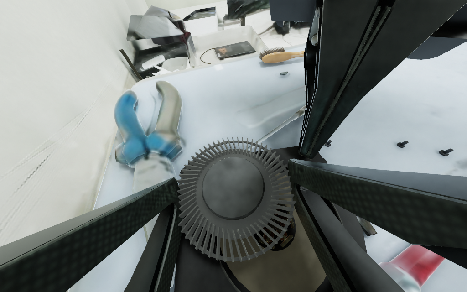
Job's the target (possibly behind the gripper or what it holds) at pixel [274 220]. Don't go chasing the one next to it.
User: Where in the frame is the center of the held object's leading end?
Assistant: x=233, y=187

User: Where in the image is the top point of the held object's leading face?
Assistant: x=233, y=141

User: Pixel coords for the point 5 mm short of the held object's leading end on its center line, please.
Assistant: x=232, y=183

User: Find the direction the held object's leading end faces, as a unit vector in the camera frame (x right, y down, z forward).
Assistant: [0.10, 0.56, 0.82]

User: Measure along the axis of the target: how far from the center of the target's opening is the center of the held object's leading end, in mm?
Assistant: Can't tell exactly when looking along the axis: roughly 0 to 8 mm. A side view would help.

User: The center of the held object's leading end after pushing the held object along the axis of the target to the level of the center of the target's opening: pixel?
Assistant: x=234, y=190

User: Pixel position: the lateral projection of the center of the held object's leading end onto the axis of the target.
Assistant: x=277, y=219

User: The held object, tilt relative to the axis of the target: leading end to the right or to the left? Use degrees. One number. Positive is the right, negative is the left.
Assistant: +1

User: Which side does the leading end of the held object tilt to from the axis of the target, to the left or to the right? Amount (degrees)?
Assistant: Right, 1 degree

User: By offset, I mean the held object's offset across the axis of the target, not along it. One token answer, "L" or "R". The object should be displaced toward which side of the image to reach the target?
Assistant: R

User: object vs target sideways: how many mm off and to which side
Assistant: 19.7 mm, left

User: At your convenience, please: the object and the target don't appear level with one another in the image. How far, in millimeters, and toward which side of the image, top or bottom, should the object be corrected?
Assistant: Toward the bottom, 14.9 mm

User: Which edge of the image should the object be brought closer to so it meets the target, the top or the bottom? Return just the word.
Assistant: bottom
